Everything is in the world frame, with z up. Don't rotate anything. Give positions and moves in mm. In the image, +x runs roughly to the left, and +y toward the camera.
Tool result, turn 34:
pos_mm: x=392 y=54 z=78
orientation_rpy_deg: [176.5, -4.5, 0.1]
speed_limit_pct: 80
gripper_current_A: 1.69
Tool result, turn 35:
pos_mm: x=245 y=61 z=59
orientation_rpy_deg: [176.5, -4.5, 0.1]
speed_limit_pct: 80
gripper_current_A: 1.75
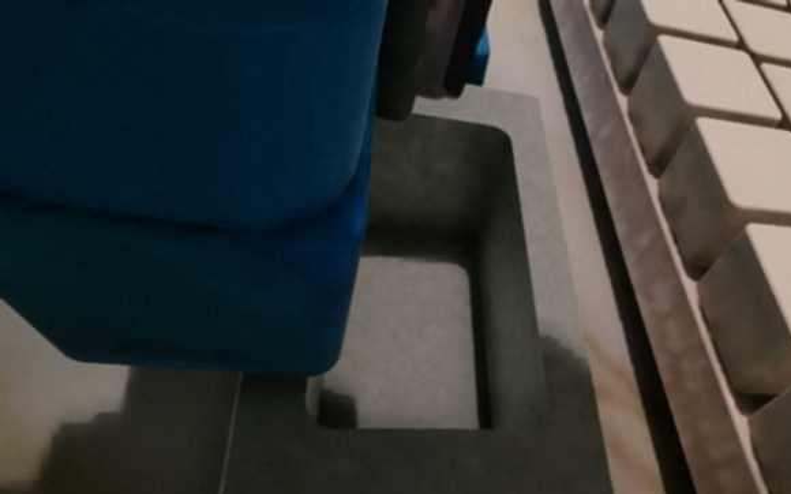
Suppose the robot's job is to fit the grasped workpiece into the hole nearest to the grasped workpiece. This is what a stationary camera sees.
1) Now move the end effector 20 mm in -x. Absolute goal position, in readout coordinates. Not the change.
x=225 y=61 z=59
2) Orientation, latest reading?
[176.5, -4.5, 0.1]
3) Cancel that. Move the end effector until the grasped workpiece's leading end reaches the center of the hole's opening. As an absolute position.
x=216 y=66 z=49
